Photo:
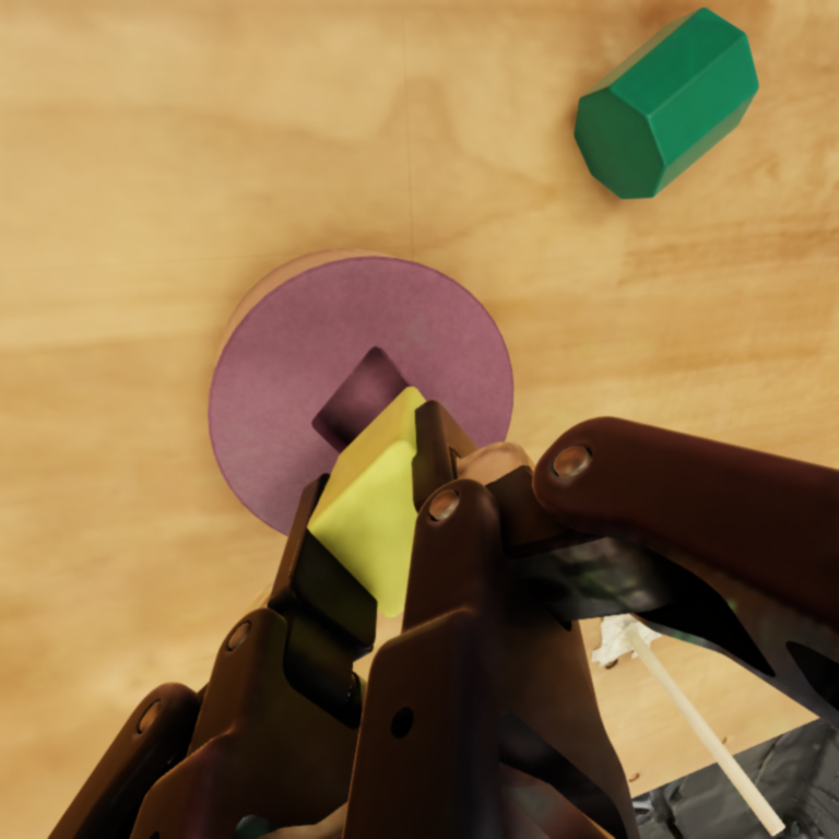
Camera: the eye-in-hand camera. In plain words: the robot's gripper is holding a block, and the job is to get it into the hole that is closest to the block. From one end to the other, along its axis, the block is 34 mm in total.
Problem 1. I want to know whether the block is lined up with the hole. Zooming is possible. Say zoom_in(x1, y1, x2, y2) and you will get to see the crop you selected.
zoom_in(320, 320, 600, 600)
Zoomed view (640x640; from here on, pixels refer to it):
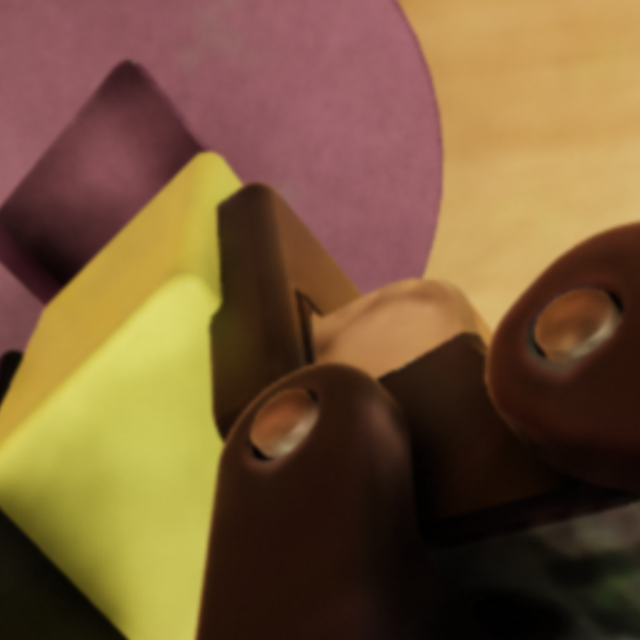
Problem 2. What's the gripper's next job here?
Tilt the block's rear end 21° right, pivoting on its leading end. Move the block 0.29 cm left and 0.36 cm up in the image. Then guide it straight in.
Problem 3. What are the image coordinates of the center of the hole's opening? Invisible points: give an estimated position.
[127, 226]
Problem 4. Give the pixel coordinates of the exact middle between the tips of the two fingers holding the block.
[169, 342]
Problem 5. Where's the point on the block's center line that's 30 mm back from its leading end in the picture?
[172, 468]
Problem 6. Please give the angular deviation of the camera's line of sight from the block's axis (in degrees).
26°
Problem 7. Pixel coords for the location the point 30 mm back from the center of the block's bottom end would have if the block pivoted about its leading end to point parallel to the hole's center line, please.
[293, 466]
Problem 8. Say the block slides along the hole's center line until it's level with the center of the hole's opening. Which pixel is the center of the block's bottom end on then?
[149, 248]
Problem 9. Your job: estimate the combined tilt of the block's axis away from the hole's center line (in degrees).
21°
